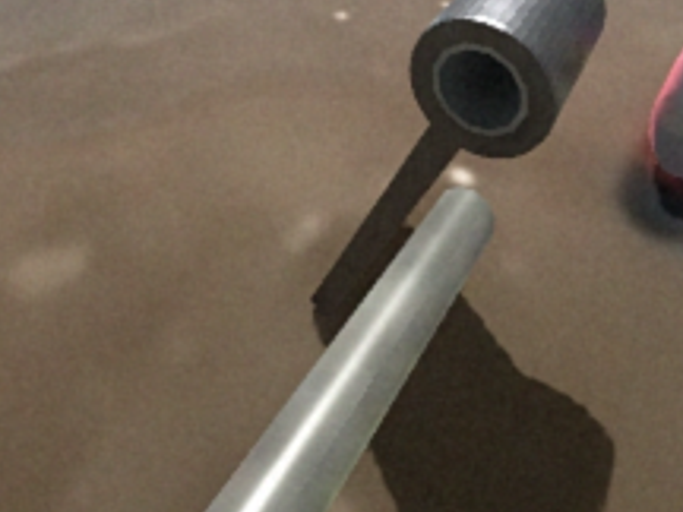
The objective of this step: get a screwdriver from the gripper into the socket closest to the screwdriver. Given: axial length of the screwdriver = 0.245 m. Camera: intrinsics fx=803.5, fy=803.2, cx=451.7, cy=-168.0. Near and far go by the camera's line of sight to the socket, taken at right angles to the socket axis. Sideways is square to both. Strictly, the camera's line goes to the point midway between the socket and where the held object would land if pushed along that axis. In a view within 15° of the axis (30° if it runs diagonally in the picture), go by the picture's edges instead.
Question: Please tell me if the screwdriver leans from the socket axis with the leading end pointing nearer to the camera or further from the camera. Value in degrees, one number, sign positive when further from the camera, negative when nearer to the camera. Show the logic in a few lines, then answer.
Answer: If it were straight, the screwdriver would be seen about 47° from end-on
It's seen about 41° from end-on
Its rear end leans 47 - 41 = 6° nearer to the camera, so its leading end points further from the camera
Answer: 6
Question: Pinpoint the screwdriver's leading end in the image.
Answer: (465, 216)
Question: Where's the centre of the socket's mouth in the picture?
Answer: (478, 90)
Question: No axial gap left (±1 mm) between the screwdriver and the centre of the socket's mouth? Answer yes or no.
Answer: no
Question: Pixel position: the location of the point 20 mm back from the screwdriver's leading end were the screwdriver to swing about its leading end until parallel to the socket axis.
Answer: (335, 440)
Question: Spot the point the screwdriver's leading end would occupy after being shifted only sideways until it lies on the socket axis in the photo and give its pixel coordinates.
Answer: (415, 180)
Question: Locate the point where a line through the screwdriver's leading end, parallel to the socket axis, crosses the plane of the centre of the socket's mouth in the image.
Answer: (522, 119)
